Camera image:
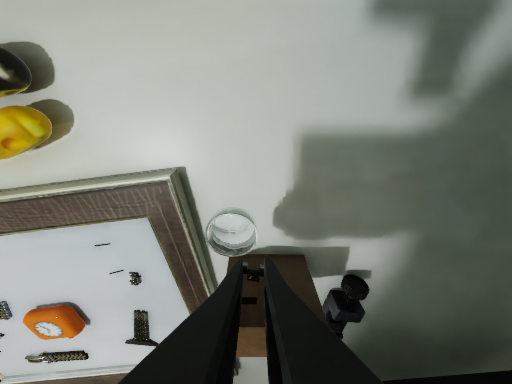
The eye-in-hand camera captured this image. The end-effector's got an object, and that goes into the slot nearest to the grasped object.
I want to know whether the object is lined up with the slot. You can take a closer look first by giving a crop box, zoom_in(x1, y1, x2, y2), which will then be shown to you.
zoom_in(200, 250, 300, 350)
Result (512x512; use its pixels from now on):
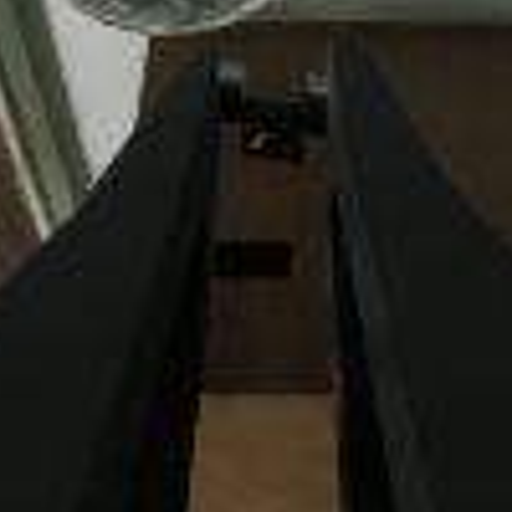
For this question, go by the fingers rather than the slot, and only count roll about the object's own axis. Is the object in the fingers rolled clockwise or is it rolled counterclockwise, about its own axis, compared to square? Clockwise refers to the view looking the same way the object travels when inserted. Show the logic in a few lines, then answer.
Across its leading end, its midline runs from x=243, y=151 to x=302, y=160
Square in the fingers, that would run from x=243, y=155 to x=303, y=156
So it's rolled about 9° clockwise
Answer: Clockwise
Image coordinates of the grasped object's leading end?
x=273, y=156
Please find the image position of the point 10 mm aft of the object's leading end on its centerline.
x=273, y=90
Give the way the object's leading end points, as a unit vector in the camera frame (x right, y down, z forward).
[-0.01, 0.92, 0.40]
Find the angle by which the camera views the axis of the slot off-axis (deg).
36
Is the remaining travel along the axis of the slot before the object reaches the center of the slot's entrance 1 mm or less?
No
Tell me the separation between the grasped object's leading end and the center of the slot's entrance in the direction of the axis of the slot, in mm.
19.6
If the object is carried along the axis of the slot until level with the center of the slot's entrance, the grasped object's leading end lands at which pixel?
x=271, y=271
